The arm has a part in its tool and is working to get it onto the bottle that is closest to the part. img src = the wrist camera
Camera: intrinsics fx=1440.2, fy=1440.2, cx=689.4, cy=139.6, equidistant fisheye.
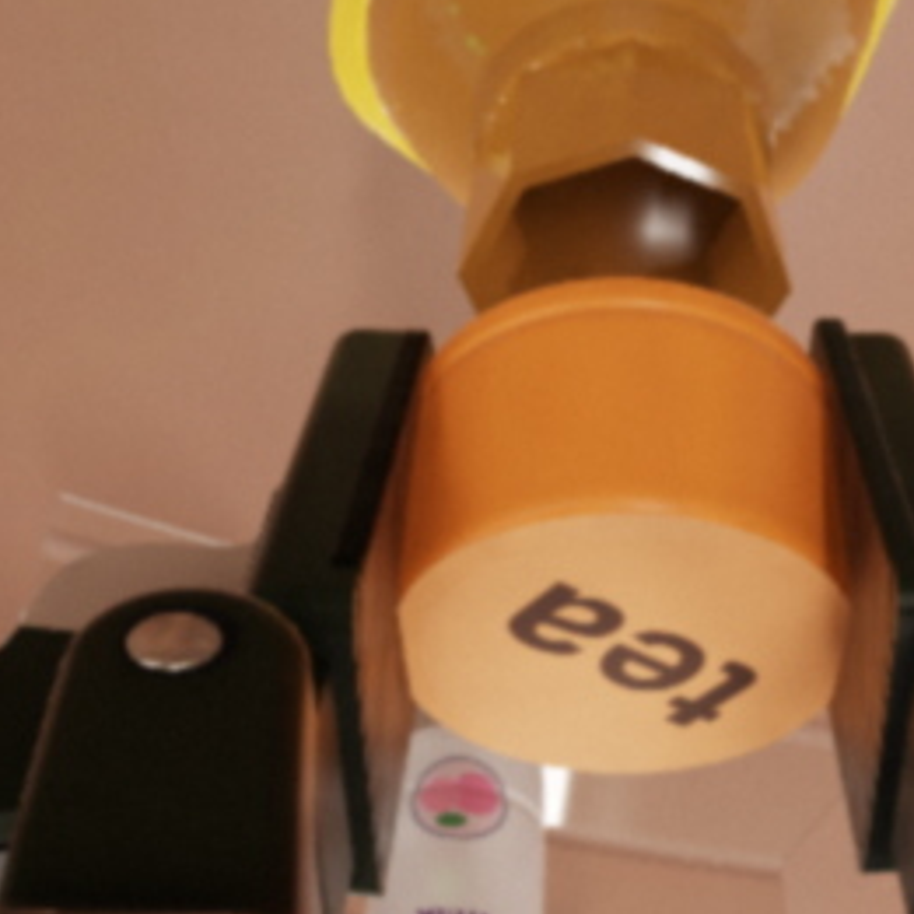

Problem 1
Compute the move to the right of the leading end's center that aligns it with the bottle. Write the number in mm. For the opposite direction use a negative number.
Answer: 1
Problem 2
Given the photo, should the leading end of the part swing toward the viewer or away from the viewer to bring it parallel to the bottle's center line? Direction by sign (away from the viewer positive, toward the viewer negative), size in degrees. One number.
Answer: 6
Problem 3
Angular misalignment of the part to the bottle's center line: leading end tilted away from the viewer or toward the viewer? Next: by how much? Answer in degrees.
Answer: 6 deg toward
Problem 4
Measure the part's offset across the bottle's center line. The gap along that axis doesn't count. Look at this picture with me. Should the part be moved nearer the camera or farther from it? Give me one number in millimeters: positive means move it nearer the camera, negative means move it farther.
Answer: +6 mm
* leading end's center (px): (621, 427)
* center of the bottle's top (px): (625, 283)
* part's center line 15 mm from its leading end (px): (623, 590)
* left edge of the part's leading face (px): (411, 428)
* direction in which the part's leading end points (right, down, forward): [-0.04, -0.58, 0.81]
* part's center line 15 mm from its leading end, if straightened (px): (624, 575)
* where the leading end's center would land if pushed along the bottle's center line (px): (619, 342)
